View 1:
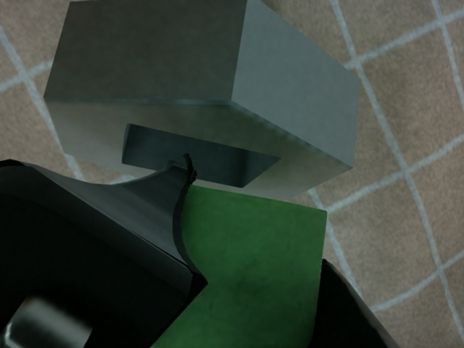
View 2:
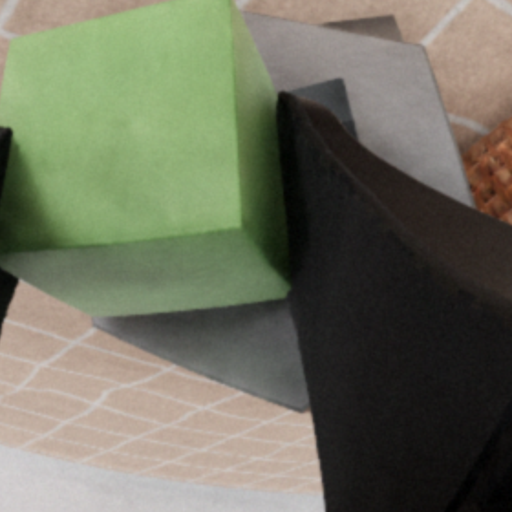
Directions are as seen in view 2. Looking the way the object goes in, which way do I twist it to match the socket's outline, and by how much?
Counterclockwise, 3°
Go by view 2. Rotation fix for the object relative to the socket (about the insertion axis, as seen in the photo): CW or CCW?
CCW
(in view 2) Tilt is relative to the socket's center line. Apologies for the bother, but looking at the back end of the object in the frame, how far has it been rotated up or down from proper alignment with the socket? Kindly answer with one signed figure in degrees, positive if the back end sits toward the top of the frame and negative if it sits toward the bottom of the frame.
+4°
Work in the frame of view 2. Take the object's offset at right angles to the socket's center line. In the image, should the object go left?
No
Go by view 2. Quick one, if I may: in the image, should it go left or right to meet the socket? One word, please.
right
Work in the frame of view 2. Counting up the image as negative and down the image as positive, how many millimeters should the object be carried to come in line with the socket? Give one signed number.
-6 mm
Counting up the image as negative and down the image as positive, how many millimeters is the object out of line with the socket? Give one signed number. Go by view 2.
+6 mm
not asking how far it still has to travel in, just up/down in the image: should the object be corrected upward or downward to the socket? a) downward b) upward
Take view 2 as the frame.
b
